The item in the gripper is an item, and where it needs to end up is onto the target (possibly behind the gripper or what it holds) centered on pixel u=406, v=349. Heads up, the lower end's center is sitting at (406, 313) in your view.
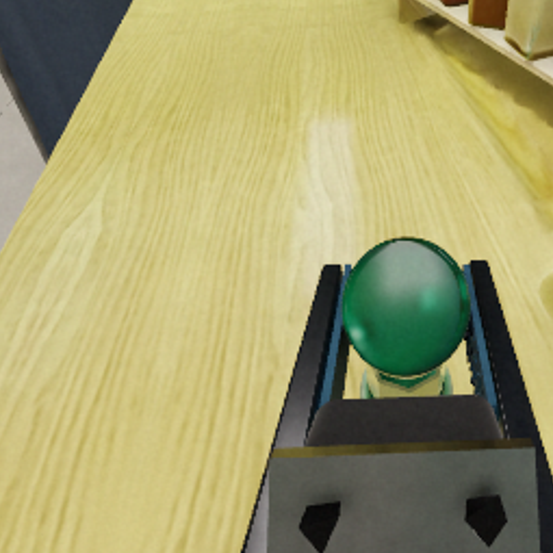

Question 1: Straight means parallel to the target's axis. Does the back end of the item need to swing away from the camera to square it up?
Yes

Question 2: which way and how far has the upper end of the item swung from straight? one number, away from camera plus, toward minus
-25°

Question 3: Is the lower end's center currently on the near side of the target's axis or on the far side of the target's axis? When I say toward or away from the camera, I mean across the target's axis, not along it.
Near side
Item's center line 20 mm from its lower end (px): (406, 303)
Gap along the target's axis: 34.9 mm
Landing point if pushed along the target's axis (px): (406, 373)
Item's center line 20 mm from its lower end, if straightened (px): (406, 272)
